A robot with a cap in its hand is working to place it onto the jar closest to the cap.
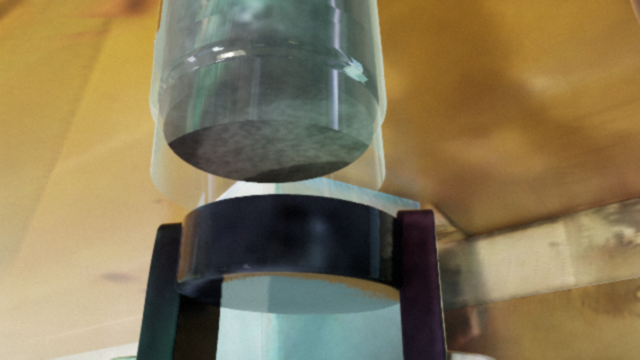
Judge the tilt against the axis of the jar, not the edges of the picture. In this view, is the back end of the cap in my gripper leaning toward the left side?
Yes
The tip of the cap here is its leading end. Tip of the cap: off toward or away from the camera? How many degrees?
Toward, 4°
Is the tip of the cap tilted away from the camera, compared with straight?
No
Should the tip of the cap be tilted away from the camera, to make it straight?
Yes
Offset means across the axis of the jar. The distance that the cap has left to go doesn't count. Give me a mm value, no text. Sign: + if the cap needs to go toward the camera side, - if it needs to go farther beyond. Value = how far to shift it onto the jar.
20.3
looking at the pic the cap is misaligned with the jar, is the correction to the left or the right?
to the left
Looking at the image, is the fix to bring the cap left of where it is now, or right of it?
The fix is to bring it left.
